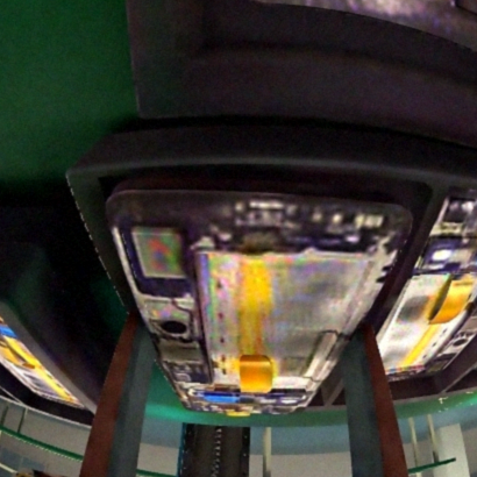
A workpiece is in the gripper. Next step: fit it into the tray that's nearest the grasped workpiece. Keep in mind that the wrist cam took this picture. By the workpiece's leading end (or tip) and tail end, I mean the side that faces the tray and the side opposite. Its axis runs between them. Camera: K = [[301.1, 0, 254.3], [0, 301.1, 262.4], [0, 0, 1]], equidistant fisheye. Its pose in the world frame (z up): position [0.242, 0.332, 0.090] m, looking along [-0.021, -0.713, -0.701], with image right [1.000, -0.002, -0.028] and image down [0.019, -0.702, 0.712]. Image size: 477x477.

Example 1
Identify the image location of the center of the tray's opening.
(262, 349)
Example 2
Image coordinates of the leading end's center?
(249, 350)
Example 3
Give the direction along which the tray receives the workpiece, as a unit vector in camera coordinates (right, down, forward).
[0.03, -0.71, 0.70]
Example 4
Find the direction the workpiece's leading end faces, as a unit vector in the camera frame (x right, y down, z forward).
[0.00, -0.71, 0.70]
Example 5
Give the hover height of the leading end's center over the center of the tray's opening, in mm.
4.5
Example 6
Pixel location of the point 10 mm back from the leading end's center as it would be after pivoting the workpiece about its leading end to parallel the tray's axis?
(248, 372)
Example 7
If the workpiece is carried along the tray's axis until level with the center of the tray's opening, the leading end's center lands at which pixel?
(249, 341)
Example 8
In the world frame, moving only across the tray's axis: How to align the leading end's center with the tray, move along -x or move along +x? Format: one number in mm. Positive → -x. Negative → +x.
-5.7
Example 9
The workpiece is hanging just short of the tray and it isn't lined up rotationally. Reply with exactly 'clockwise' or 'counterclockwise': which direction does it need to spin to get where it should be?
counterclockwise
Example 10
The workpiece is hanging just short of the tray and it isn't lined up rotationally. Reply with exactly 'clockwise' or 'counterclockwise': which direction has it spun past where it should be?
clockwise
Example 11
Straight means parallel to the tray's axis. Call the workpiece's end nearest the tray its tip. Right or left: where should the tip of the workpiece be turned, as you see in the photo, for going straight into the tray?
right
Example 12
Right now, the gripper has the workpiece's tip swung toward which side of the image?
Left
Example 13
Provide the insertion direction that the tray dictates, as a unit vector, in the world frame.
[0.00, 0.00, -1.00]
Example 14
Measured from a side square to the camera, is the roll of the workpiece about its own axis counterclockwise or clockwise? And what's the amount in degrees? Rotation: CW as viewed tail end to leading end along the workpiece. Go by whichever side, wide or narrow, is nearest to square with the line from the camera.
2° clockwise
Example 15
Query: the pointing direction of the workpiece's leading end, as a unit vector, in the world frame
[-0.03, 0.00, -1.00]
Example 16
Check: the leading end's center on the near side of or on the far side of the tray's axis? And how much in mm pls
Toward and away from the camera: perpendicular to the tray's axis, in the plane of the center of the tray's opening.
7.3 mm to the near side
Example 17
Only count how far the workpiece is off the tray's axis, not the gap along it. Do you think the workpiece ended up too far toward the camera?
Yes
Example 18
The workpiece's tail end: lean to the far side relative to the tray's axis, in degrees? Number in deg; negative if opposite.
0
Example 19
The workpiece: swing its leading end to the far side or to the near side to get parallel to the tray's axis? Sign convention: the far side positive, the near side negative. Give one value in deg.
0
